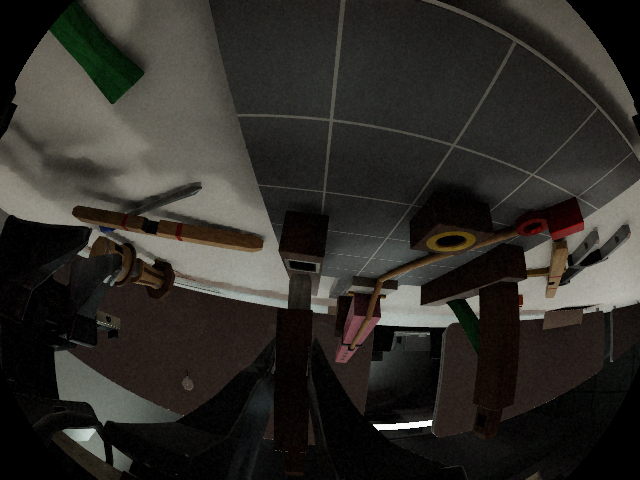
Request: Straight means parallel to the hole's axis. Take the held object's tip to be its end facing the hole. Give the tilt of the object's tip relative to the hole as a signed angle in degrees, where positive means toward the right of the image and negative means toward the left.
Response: -5°

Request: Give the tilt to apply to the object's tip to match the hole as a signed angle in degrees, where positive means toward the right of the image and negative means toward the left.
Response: +5°

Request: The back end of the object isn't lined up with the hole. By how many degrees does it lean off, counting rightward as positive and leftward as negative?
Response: +5°

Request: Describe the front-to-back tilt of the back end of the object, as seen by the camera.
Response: Leaning away from the camera

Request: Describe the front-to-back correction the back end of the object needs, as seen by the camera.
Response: Leaning toward the camera

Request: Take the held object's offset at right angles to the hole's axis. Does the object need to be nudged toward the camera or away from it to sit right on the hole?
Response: Toward it

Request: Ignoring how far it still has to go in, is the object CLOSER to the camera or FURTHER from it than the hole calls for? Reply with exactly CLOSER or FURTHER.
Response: FURTHER
